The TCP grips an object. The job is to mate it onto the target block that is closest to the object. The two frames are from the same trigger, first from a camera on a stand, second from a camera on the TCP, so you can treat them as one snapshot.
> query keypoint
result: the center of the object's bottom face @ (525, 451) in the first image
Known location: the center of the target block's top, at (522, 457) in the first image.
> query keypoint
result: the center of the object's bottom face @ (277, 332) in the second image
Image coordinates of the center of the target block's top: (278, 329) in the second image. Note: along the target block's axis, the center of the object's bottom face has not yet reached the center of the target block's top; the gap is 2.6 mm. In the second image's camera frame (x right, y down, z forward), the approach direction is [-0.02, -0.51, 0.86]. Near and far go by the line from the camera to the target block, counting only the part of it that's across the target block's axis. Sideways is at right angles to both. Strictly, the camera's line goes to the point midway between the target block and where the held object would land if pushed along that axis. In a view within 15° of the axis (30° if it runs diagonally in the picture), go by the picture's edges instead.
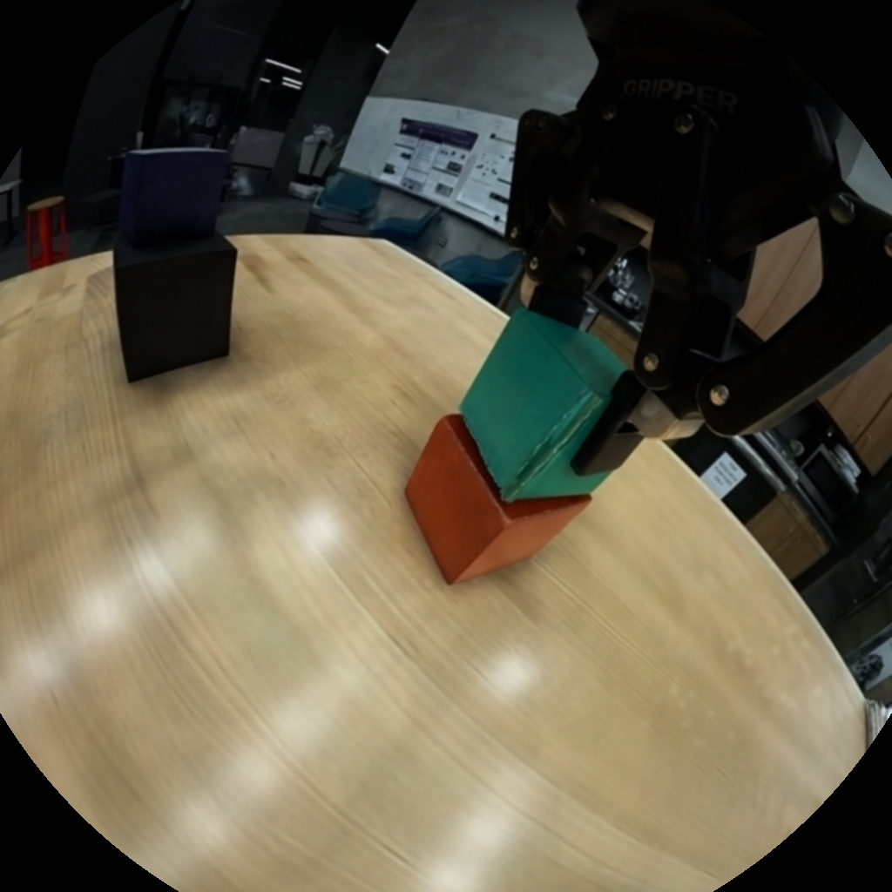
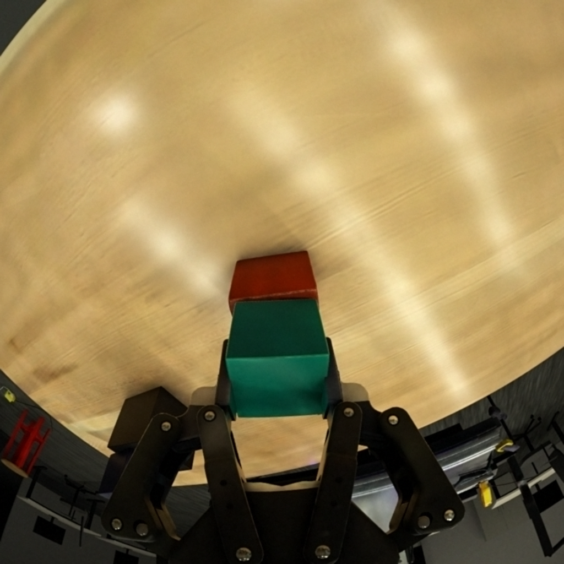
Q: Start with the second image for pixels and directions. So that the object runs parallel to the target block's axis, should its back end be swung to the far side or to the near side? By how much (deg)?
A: far side, 1 degree
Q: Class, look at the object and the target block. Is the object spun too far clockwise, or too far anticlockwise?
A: clockwise
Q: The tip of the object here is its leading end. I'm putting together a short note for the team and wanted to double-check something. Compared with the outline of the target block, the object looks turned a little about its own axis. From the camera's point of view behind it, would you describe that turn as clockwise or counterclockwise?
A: Clockwise
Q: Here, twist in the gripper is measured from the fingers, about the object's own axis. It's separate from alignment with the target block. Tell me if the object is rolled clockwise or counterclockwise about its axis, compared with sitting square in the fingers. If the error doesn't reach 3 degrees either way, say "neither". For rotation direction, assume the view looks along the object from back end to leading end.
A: neither
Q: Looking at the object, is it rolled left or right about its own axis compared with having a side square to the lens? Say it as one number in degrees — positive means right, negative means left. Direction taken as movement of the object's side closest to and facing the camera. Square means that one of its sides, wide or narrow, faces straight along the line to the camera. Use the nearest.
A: -1
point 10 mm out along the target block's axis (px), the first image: (535, 439)
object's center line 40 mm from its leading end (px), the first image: (586, 369)
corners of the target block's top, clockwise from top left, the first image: (440, 412), (530, 412), (596, 498), (507, 524)
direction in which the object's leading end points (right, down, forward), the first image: [-0.39, 0.68, 0.62]
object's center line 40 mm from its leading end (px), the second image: (279, 384)
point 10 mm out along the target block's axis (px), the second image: (278, 341)
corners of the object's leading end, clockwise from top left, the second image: (234, 301), (317, 297), (314, 358), (243, 361)
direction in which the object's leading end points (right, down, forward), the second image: [-0.03, -0.49, 0.87]
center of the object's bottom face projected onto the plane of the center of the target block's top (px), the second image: (277, 329)
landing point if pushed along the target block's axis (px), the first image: (522, 456)
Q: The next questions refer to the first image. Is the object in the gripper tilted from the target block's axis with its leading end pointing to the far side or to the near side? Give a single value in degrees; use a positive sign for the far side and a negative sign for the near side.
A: -1
